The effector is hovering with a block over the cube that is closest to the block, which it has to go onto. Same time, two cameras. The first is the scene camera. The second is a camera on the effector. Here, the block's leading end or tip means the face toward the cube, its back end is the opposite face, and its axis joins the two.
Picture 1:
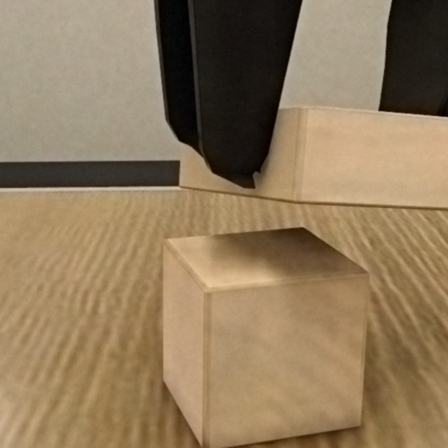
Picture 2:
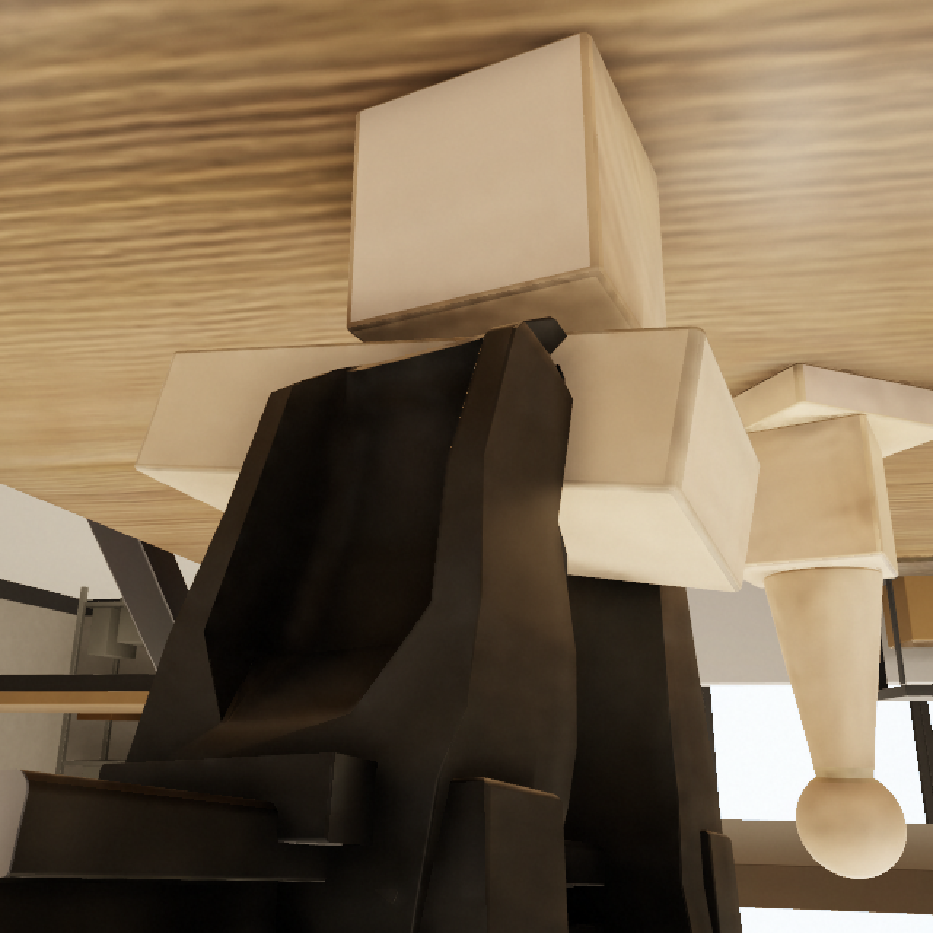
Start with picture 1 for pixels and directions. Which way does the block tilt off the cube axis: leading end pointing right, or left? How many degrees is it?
3° left

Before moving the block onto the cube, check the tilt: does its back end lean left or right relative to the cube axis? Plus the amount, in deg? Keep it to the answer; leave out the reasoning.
3° right

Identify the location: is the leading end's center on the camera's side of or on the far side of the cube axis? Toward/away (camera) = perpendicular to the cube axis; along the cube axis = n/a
Far side

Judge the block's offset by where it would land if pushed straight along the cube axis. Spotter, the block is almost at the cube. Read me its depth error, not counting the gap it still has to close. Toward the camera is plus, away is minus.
-6.2 mm

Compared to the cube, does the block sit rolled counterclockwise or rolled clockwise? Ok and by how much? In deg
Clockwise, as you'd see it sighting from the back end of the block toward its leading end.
2° counterclockwise

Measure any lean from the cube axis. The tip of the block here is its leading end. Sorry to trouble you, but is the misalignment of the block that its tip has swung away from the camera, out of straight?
No

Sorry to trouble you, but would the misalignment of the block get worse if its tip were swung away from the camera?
No
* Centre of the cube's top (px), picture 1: x=260, y=254
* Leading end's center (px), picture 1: x=300, y=198
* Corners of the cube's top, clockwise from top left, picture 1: x=160, y=238, x=305, y=225, x=373, y=272, x=205, y=290
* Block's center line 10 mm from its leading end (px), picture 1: x=304, y=142
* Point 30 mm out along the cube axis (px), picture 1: x=262, y=82
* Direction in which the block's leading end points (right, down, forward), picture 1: [-0.06, 0.99, 0.15]
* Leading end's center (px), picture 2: x=457, y=404
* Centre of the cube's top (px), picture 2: x=516, y=355
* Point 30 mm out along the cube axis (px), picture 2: x=519, y=608
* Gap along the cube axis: 0.87 cm
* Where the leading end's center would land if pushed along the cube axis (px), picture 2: x=458, y=331
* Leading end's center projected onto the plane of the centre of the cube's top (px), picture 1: x=299, y=244

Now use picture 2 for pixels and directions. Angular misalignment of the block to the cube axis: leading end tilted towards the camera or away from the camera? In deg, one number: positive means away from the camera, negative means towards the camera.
2

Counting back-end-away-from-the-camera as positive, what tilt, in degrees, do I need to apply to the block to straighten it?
2 degrees
